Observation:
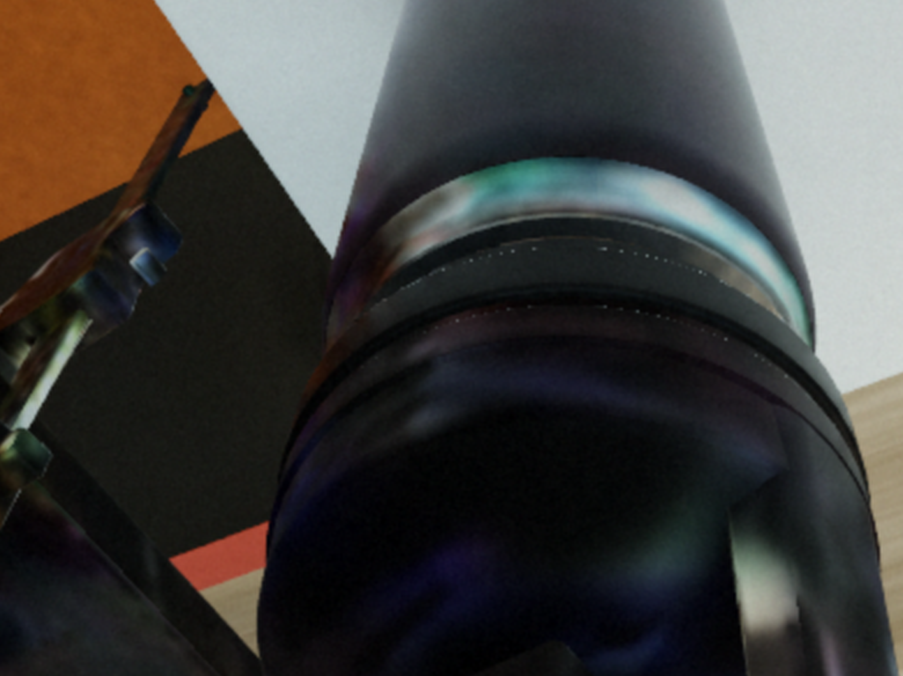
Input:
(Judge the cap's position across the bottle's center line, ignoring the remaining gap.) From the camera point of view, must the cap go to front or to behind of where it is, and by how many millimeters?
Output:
To behind, 13 mm
